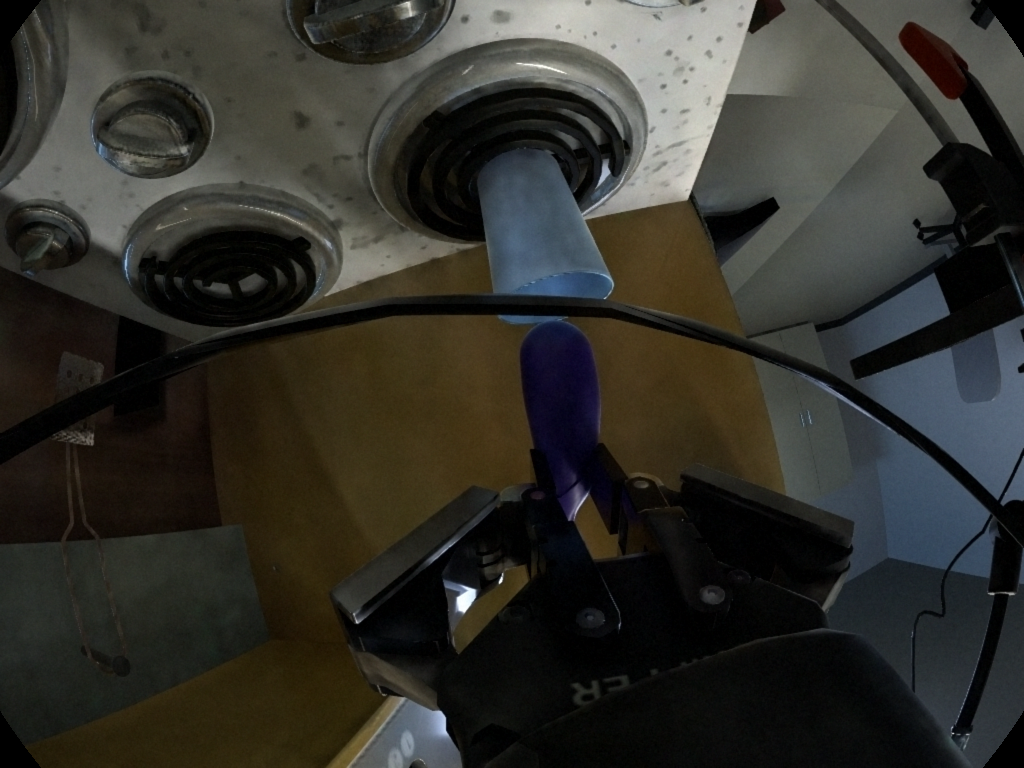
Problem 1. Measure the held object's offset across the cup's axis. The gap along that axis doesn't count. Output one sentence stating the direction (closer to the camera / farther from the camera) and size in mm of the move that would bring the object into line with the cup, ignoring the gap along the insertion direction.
Move it 8 mm closer to the camera.
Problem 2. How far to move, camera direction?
8 mm toward the camera.
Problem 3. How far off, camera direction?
8 mm too far from the camera.
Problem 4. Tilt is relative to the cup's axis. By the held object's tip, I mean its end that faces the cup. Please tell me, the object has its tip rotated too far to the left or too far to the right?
Too far to the right.
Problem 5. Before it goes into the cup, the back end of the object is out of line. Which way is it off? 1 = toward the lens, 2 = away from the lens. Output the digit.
2
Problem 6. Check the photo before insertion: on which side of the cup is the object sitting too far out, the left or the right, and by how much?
The left, 4 mm
